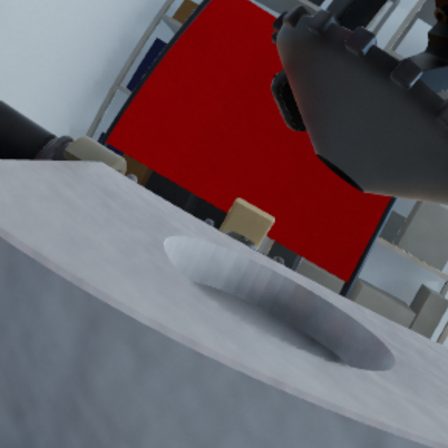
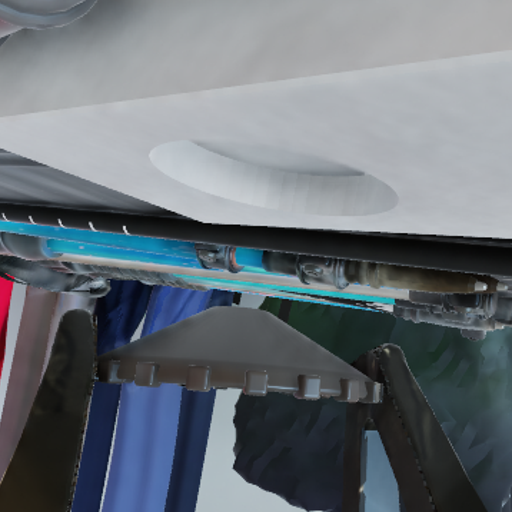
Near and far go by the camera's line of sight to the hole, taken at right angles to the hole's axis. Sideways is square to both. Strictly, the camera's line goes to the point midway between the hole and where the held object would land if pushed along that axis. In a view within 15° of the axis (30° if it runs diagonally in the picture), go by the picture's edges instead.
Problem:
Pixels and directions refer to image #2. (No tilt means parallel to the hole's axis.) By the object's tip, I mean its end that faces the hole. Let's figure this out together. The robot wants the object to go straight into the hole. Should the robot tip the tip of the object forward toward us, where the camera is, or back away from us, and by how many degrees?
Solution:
Forward toward us, 6 degrees.
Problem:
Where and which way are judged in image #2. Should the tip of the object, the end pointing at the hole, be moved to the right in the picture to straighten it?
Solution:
Yes
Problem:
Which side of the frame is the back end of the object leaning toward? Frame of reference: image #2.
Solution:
Right
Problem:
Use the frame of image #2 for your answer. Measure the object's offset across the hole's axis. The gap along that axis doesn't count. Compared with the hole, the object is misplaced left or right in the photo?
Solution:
Left
